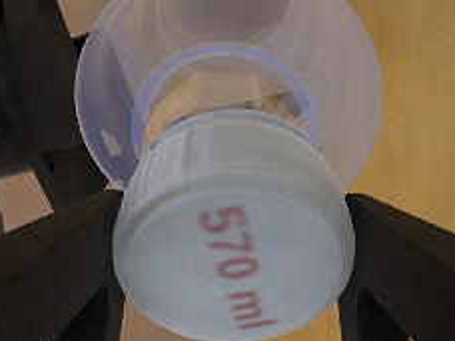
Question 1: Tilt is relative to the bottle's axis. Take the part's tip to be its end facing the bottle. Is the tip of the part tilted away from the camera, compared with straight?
No
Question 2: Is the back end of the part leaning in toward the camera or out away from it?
away
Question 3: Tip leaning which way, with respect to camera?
Toward the camera.
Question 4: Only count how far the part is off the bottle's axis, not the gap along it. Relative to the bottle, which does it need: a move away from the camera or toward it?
toward
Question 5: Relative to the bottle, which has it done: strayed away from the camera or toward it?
away
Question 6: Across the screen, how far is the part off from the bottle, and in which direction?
2 mm to the right
